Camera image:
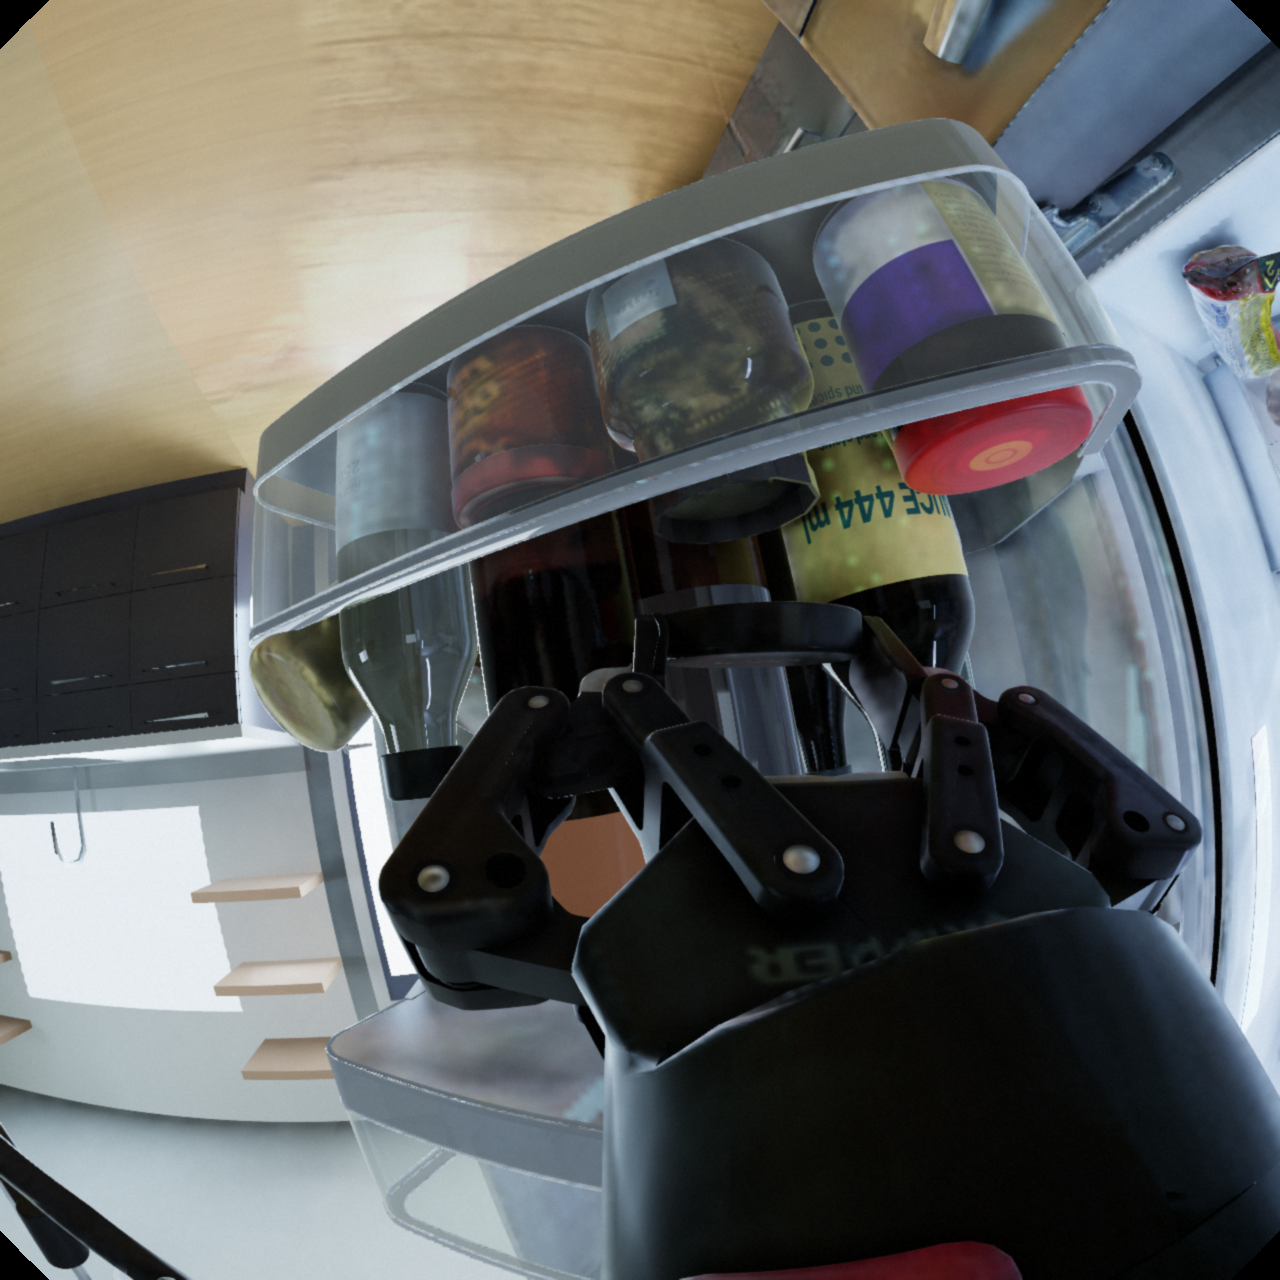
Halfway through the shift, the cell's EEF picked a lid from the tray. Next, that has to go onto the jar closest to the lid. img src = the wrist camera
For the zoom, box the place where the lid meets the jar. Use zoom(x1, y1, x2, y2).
zoom(560, 420, 910, 770)
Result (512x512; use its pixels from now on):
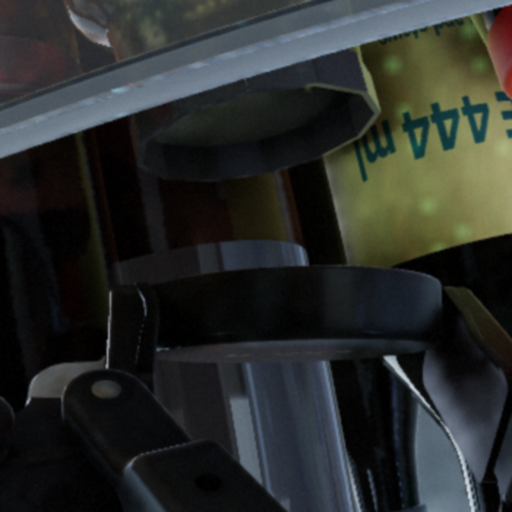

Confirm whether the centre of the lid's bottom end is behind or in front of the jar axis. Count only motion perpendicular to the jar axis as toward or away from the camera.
In front

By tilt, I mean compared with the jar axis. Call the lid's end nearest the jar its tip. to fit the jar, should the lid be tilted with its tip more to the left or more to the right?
left

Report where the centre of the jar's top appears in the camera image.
(258, 139)

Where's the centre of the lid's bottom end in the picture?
(289, 291)

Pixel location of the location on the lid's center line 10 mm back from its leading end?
(291, 342)

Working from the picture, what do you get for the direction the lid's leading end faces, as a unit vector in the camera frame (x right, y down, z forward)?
[-0.01, -0.99, 0.11]

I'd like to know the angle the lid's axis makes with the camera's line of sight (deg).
81.8

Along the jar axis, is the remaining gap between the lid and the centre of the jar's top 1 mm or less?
No

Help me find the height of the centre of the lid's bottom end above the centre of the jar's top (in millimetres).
33.5

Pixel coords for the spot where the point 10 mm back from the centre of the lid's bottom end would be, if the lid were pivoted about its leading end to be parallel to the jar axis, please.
(299, 341)

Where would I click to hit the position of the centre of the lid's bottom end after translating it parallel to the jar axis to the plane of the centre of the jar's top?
(256, 130)

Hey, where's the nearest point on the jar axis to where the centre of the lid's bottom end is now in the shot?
(291, 295)
